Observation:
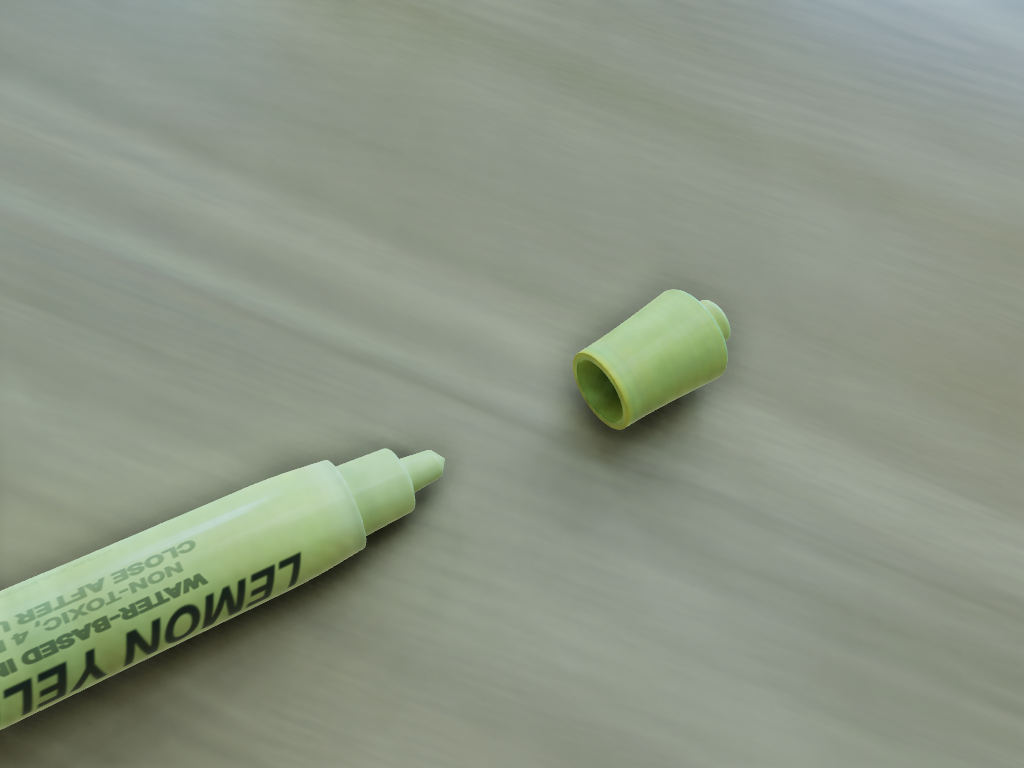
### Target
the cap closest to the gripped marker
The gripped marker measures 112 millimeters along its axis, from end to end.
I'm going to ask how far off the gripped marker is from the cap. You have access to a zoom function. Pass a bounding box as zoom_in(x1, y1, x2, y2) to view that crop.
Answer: zoom_in(260, 170, 690, 600)
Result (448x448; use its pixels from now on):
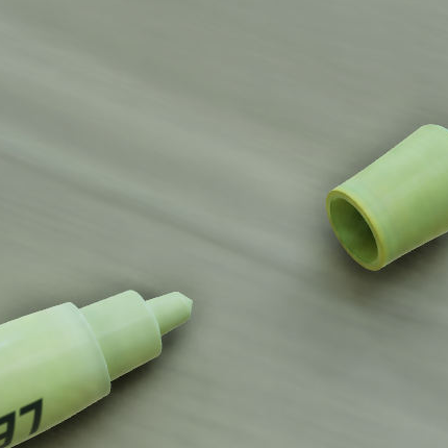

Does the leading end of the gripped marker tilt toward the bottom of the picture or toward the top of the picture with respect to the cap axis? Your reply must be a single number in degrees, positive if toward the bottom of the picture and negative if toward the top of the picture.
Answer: 7

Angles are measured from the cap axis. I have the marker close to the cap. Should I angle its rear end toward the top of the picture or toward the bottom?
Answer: Bottom

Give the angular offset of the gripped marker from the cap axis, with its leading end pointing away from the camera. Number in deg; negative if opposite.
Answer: 6

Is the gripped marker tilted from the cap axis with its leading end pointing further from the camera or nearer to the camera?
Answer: further

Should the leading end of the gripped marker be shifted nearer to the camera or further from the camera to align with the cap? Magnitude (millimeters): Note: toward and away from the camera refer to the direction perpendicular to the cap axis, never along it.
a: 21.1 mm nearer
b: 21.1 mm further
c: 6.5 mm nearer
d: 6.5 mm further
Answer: c

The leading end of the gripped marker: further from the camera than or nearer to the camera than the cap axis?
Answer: further
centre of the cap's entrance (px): [353, 230]
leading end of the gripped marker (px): [192, 300]
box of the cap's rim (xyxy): [330, 197, 377, 263]
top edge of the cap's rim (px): [333, 198]
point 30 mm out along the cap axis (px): [206, 321]
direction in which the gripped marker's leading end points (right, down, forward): [0.84, -0.36, 0.42]
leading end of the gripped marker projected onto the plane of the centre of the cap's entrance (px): [328, 218]
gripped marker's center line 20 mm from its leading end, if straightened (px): [88, 364]
